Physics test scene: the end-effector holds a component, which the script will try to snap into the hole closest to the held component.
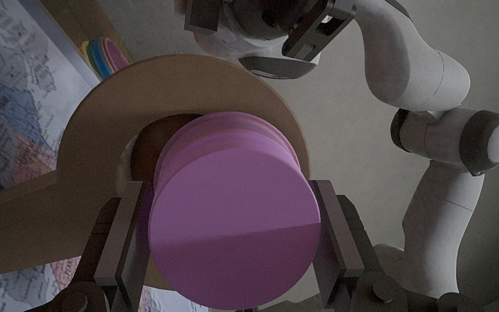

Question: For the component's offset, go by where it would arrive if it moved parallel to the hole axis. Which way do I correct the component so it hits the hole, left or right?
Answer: left

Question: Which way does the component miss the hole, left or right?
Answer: right

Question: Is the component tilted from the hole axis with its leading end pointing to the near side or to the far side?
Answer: Far side

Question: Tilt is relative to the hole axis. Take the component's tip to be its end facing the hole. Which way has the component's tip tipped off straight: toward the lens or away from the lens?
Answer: Away from the lens, by 5°.

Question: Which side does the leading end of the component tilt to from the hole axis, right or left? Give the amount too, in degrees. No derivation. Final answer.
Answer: 2 degrees right

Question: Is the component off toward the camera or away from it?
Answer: toward

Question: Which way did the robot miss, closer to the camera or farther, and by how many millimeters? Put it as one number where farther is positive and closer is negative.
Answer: -1.7 mm
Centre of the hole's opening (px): (190, 184)
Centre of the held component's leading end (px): (229, 184)
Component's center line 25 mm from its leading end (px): (232, 201)
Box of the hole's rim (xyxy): [116, 113, 261, 248]
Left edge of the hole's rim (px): (116, 188)
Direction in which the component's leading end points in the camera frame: [-0.11, -0.18, 0.98]
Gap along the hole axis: 6.7 mm
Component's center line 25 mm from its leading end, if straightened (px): (233, 206)
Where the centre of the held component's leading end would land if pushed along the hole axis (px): (228, 180)
